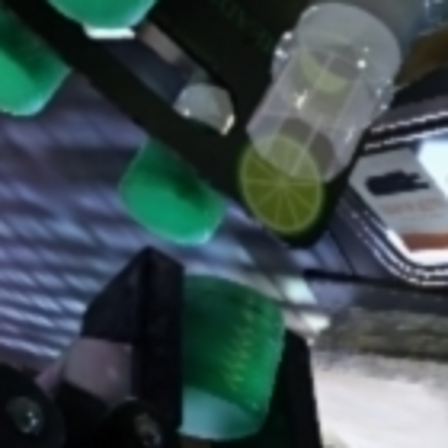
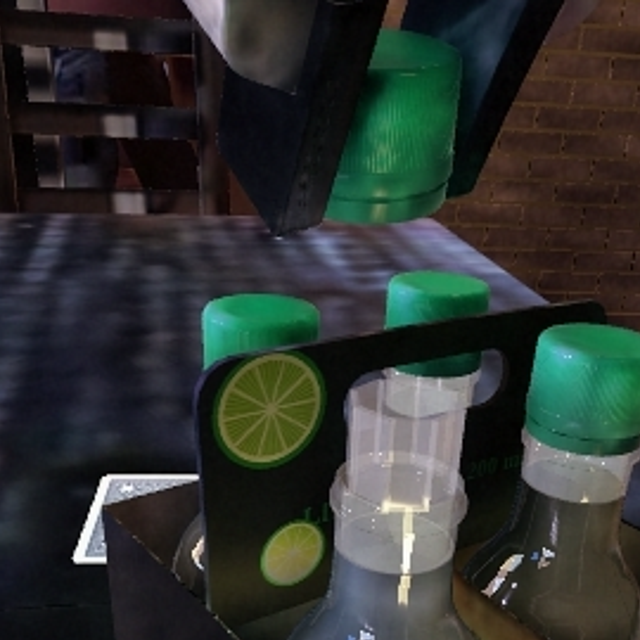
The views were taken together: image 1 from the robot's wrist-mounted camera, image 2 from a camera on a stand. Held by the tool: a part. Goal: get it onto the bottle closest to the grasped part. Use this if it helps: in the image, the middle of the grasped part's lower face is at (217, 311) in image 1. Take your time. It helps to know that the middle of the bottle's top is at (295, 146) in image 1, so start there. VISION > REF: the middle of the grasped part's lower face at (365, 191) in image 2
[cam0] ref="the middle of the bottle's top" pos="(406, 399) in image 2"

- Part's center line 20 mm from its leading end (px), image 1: (191, 409)
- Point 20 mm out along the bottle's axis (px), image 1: (253, 228)
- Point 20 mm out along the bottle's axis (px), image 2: (416, 285)
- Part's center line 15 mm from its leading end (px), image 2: (371, 90)
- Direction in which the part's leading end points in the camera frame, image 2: [-0.04, 0.73, 0.68]
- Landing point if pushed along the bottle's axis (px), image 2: (355, 388)
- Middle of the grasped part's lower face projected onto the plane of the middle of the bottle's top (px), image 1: (288, 173)

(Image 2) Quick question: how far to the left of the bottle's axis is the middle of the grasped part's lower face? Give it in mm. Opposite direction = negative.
9

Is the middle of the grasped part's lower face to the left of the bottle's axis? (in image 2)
Yes

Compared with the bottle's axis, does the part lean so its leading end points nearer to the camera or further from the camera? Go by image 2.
Further

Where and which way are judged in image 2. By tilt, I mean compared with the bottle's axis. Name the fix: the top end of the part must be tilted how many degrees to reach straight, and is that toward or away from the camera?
12.9 degrees away from the camera

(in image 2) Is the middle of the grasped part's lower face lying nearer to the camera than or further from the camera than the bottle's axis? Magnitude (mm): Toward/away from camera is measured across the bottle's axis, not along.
Further, 4 mm

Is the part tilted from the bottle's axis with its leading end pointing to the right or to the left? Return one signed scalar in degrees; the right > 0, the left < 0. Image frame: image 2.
-0.7
